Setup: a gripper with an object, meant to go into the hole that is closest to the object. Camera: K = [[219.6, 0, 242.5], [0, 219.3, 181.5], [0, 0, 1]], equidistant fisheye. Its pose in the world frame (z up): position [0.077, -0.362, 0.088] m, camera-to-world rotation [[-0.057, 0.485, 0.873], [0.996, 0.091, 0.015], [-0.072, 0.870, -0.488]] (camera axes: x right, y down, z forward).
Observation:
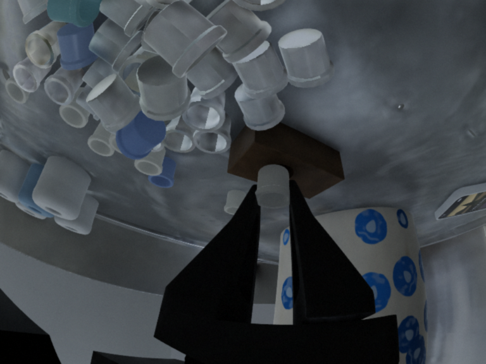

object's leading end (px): x=273, y=173
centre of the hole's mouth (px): x=277, y=173
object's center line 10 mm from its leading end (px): x=273, y=188
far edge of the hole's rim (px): x=277, y=181
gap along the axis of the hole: 2 mm
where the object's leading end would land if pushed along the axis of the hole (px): x=273, y=169
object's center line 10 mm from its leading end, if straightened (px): x=273, y=189

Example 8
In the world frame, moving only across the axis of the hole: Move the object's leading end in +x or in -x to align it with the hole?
+x

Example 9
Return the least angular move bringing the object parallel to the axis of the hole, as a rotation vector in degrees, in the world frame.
[0, 3, 0]

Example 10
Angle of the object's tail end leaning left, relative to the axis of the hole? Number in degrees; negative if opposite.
0

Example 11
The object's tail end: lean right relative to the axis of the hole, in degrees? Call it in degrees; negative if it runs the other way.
0

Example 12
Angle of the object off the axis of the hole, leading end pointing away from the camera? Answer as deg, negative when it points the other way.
+3

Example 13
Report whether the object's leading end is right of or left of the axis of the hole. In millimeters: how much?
3 mm left

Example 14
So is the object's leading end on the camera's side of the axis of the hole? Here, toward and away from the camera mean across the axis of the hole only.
yes

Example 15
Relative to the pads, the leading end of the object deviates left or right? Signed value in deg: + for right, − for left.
0

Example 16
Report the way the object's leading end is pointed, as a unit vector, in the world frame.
[0.06, 0.01, -1.00]

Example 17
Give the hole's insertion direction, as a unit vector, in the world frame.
[0.00, 0.00, -1.00]
